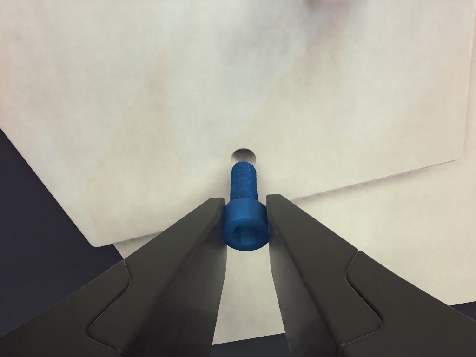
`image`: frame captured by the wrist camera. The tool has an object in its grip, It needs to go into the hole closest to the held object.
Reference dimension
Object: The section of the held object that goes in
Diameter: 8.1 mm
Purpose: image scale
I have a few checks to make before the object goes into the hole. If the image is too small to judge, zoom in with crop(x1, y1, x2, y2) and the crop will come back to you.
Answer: crop(180, 120, 310, 250)
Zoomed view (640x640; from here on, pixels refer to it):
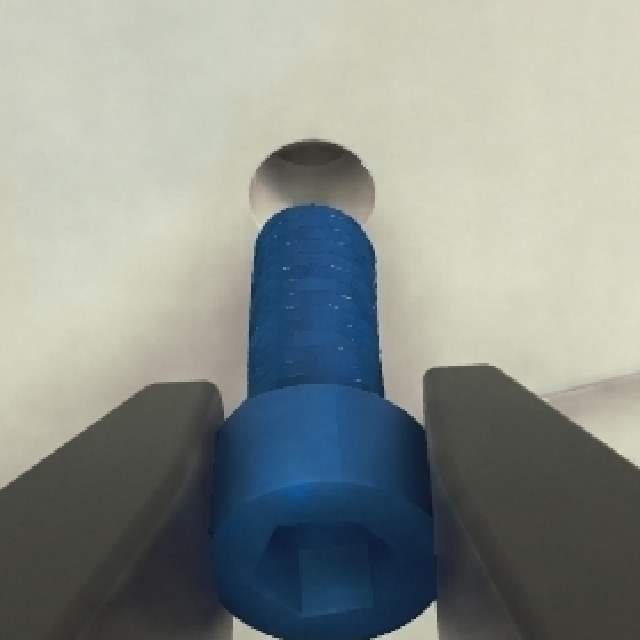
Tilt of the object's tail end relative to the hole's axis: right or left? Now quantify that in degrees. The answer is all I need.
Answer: Right, 1°
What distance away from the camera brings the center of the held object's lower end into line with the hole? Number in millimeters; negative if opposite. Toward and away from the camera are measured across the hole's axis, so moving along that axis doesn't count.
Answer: +2
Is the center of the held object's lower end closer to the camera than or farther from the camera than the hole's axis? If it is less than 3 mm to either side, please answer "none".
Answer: none
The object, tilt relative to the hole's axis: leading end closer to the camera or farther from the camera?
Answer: Closer
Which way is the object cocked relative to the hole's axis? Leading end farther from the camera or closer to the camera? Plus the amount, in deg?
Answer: Closer, 5°
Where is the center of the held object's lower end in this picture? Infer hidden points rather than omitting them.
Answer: (314, 251)
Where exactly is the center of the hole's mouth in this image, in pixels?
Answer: (311, 198)
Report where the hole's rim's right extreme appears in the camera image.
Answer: (374, 196)
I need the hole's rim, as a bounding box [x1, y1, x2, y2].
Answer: [250, 142, 373, 251]
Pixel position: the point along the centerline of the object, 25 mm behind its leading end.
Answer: (325, 529)
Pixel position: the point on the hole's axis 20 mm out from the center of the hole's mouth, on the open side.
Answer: (315, 353)
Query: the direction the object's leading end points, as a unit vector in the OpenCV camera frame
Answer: [-0.01, -0.60, 0.80]
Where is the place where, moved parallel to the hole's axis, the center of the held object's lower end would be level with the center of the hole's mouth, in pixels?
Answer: (312, 178)
